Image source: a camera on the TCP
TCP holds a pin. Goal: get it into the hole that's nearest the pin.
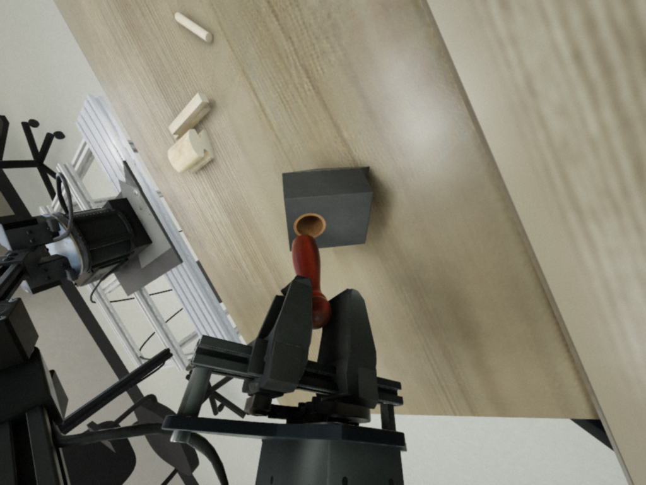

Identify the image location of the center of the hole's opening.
[309, 226]
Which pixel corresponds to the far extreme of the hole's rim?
[311, 236]
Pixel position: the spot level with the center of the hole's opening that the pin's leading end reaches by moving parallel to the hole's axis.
[301, 227]
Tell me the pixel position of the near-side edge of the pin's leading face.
[302, 234]
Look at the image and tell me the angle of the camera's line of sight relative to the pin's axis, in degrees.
34
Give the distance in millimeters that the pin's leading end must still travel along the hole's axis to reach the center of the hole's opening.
19 mm
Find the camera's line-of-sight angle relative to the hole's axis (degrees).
40
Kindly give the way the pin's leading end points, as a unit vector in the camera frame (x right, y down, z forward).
[-0.14, -0.55, 0.82]
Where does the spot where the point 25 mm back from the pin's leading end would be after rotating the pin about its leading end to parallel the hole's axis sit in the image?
[307, 270]
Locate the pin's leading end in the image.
[304, 244]
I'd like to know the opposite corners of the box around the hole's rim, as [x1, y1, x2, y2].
[296, 215, 323, 236]
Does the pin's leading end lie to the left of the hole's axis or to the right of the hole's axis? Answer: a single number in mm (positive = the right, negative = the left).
-6
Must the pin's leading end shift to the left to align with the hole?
No
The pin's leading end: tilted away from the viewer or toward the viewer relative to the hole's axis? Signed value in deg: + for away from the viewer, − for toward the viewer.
9
